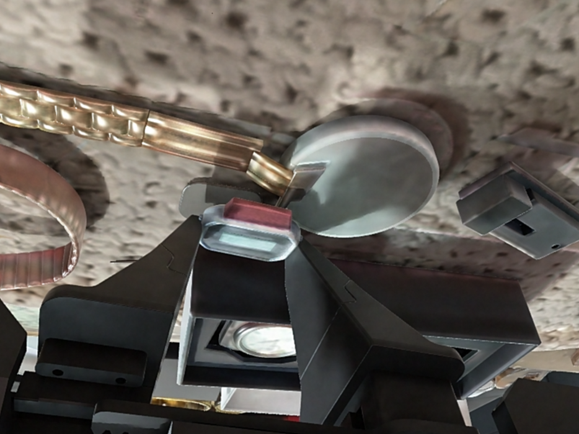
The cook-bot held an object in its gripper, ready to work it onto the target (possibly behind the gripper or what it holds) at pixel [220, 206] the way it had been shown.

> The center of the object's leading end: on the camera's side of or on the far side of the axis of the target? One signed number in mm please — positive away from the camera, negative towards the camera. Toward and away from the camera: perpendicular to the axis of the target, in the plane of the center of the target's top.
-1.9
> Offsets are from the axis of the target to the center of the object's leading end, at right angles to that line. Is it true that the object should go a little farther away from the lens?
Yes
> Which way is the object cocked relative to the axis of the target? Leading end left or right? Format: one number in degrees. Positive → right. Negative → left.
7
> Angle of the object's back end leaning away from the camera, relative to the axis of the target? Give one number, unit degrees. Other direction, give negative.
12
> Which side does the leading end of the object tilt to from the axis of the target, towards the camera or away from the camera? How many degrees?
Towards, 12°
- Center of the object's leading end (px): (249, 224)
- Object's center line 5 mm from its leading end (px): (247, 237)
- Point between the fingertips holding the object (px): (250, 233)
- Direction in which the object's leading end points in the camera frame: [0.09, -0.89, 0.44]
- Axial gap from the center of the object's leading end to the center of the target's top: 10.2 mm
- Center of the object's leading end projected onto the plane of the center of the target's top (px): (249, 203)
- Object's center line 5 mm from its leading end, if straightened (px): (249, 236)
